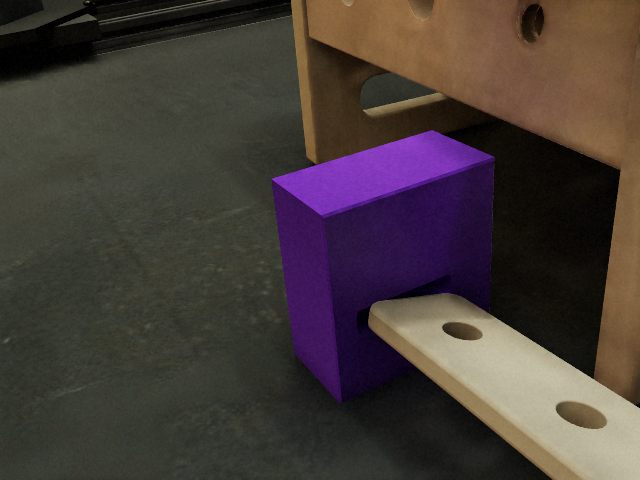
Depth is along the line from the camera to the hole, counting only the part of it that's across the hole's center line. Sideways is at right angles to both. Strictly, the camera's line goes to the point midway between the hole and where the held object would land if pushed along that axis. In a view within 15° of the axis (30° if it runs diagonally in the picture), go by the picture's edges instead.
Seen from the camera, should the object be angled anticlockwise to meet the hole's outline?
Yes
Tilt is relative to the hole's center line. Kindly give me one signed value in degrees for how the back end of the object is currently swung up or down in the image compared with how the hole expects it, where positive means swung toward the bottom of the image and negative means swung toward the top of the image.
-2°
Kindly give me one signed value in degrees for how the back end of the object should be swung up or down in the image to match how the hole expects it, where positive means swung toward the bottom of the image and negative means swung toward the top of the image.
+2°
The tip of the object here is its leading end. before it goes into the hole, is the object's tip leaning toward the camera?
no
